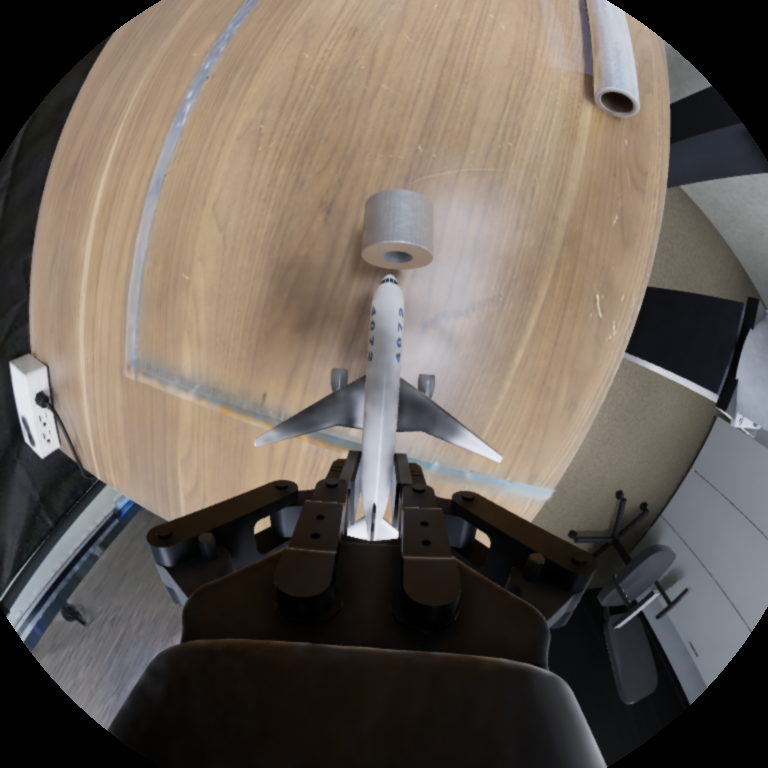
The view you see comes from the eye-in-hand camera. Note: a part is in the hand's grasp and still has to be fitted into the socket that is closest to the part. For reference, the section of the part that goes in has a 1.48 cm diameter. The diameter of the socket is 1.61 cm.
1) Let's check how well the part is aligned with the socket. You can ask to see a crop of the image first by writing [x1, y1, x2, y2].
[290, 220, 450, 380]
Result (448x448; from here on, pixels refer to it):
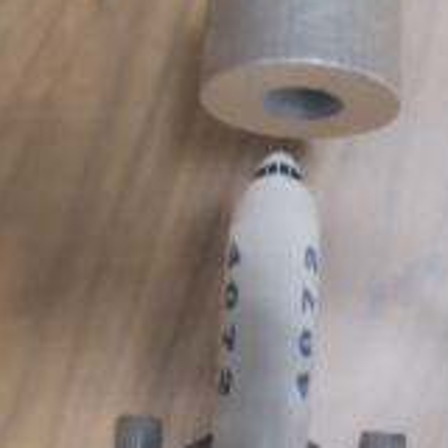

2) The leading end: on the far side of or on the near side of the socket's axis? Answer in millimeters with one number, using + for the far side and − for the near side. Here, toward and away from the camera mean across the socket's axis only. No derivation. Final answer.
-0.8

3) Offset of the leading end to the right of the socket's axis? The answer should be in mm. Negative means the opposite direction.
-3.2

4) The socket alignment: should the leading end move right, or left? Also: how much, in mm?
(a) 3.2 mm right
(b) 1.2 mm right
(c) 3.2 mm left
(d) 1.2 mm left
a
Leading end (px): (280, 152)
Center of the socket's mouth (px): (300, 104)
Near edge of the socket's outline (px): (301, 87)
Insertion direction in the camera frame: [0.06, -1.00, -0.02]
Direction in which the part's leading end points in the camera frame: [0.07, -1.00, -0.01]
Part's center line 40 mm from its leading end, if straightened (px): (267, 369)
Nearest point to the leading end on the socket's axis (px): (297, 154)
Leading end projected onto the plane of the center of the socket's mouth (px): (282, 102)
